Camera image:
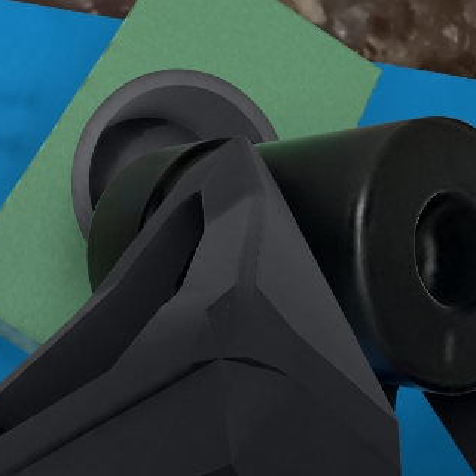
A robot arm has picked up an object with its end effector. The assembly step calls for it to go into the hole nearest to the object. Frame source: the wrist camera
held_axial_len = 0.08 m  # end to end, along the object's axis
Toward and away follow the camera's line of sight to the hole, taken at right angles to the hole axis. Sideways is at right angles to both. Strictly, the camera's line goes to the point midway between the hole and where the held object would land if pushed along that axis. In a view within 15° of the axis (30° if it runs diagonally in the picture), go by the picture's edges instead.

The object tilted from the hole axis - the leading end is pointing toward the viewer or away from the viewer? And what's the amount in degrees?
toward, 11°

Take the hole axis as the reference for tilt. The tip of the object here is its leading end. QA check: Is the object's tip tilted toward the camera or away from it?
The tip is tilted 11° toward the camera.

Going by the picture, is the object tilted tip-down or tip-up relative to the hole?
tip-up

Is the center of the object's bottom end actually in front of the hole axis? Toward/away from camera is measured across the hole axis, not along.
yes
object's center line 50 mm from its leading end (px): x=322, y=249
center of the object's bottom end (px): x=173, y=247
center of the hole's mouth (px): x=184, y=179
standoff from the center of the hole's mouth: 6.0 mm
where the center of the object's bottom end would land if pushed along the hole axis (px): x=166, y=249
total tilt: 16°
